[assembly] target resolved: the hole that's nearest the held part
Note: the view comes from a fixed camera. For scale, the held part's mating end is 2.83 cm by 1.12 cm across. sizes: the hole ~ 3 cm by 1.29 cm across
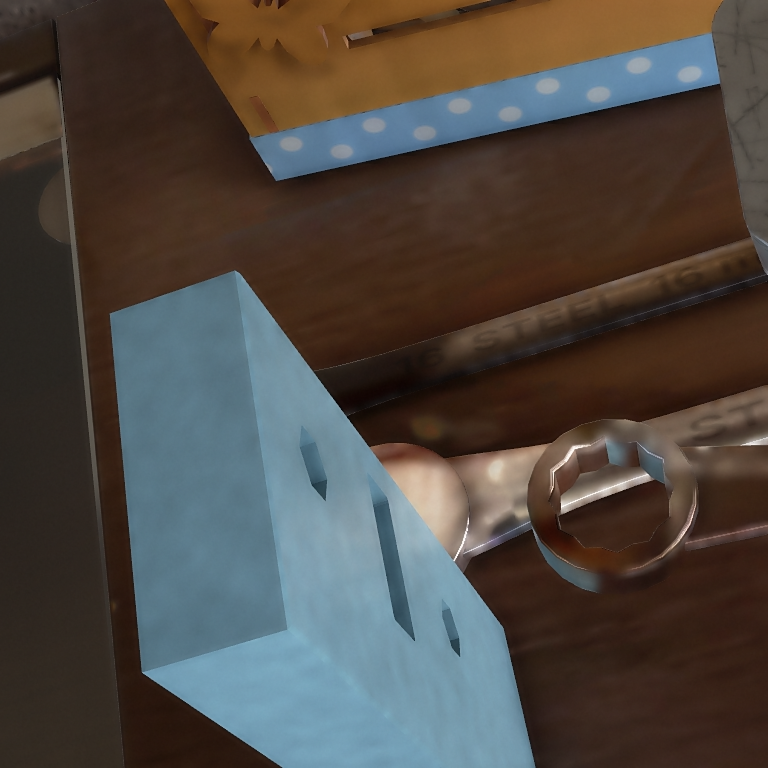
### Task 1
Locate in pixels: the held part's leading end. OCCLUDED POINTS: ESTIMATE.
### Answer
x=529, y=515
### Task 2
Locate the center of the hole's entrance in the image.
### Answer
x=390, y=555
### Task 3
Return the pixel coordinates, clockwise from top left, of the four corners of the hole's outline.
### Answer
x=366, y=470, x=387, y=498, x=415, y=642, x=394, y=619
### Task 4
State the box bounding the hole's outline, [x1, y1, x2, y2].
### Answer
[366, 470, 415, 642]
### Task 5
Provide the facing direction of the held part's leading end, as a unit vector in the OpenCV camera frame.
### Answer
[-0.98, 0.13, 0.17]
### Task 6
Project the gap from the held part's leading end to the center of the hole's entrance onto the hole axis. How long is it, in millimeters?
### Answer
26.8 mm
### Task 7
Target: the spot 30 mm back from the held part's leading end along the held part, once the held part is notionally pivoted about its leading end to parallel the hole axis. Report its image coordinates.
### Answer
x=693, y=466
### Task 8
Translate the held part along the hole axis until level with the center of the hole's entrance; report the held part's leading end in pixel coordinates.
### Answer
x=389, y=557
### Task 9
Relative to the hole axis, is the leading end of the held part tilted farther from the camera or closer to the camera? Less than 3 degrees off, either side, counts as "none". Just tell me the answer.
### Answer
none
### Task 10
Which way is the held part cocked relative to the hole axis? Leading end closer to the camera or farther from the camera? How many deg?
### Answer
Closer, 1 degree
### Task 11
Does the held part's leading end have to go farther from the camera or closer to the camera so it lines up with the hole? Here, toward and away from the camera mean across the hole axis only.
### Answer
Farther
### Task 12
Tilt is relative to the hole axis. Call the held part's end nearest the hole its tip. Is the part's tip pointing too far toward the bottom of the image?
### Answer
No
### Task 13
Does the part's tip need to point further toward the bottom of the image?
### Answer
Yes
